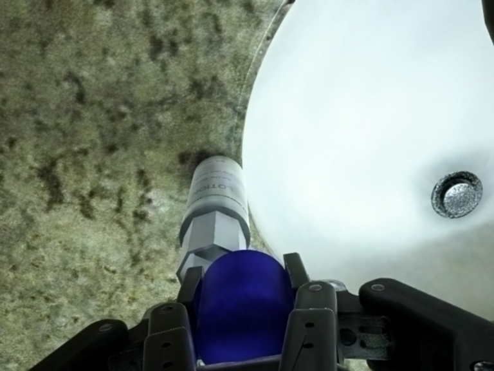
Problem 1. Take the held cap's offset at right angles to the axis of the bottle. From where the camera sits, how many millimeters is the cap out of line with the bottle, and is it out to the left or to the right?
13.9 mm, to the right

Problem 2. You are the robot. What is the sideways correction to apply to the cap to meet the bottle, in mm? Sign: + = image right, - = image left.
-13.9 mm

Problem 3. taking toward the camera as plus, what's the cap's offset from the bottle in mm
-1.4 mm

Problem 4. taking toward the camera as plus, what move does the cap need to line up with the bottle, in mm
+1.4 mm

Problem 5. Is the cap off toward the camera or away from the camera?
away from the camera
